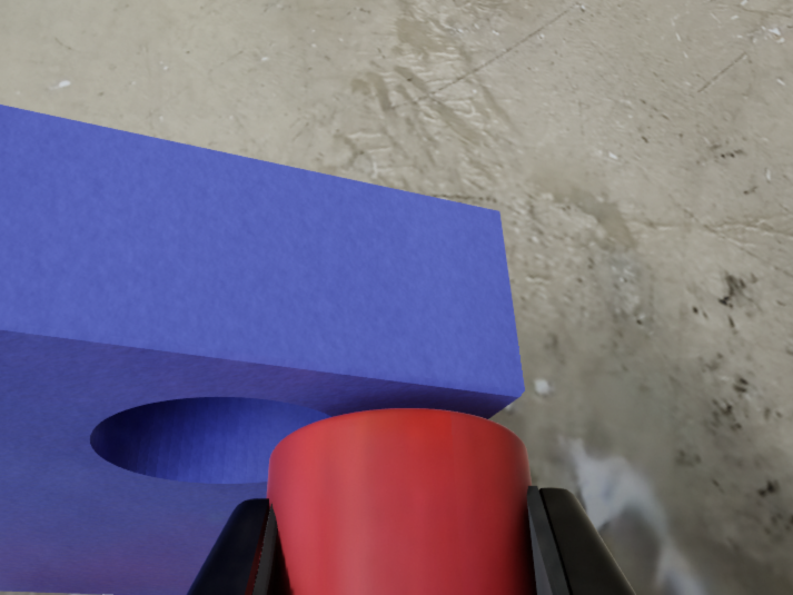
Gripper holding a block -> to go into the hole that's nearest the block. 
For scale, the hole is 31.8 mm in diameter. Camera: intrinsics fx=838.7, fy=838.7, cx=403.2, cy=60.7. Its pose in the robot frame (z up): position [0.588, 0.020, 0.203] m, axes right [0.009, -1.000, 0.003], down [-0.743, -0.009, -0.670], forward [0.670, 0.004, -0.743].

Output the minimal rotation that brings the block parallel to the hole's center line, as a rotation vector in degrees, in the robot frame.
[0, -2, 1]

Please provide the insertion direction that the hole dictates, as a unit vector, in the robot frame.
[1.00, 0.05, 0.00]

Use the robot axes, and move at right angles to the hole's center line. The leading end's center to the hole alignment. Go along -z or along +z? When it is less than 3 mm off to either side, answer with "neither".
-z

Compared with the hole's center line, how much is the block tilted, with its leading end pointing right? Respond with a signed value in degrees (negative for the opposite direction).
1

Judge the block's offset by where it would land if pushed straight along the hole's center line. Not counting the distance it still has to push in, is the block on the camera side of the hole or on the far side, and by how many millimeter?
On the camera side, 7.6 mm.

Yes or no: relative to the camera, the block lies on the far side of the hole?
No

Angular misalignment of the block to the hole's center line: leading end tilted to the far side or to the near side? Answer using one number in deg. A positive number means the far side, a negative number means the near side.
2
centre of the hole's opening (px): (225, 445)
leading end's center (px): (398, 455)
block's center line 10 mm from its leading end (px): (401, 553)
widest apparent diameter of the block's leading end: 257 px
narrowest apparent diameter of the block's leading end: 91 px
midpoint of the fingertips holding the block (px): (400, 539)
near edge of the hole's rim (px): (216, 396)
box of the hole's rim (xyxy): [90, 397, 354, 483]
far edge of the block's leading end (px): (388, 497)
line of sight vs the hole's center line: 72 deg

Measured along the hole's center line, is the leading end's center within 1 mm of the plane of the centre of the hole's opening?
no
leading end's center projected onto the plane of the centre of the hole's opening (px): (397, 420)
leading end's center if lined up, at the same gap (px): (222, 479)
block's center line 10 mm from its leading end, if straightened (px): (402, 554)
